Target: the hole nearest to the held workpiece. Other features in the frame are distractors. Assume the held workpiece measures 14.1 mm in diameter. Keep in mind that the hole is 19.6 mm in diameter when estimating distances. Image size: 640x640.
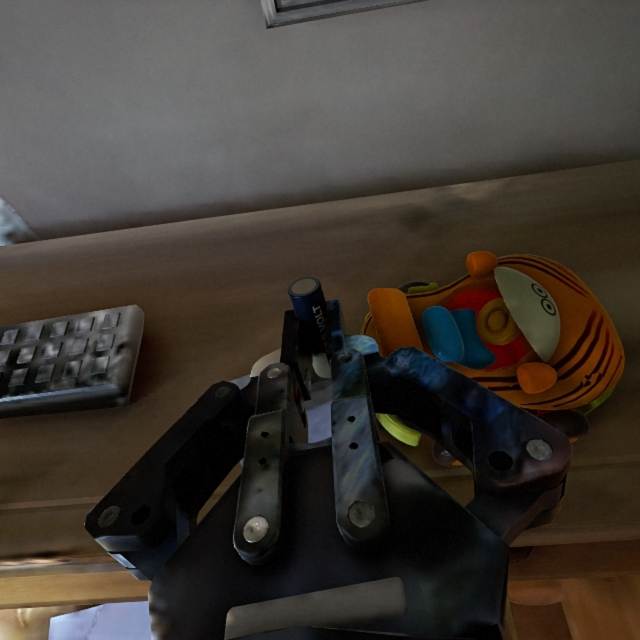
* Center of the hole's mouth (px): (316, 377)
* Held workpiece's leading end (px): (329, 369)
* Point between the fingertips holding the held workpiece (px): (316, 321)
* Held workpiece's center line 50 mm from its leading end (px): (303, 286)
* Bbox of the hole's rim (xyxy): [297, 364, 336, 391]
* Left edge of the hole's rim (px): (297, 382)
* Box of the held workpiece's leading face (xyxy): [315, 358, 343, 380]
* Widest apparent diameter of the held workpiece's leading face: 28 px
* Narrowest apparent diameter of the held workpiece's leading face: 20 px
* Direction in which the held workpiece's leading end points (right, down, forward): [0.23, 0.75, 0.62]
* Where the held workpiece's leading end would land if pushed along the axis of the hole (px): (330, 372)
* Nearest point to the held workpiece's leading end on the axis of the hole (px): (315, 373)
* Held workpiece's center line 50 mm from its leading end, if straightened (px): (305, 279)
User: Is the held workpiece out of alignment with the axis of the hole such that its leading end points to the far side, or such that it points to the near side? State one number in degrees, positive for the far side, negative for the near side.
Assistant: +6
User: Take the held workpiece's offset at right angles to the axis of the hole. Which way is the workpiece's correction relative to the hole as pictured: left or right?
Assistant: Left
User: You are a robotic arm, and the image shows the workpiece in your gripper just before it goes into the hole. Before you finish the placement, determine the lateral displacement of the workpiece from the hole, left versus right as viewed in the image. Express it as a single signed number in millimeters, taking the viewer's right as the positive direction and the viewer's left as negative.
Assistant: +7.1 mm
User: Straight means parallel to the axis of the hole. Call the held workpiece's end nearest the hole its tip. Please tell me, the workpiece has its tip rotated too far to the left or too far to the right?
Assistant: Too far to the right.
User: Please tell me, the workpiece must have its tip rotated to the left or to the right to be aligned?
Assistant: To the left.
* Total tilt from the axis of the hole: 7°
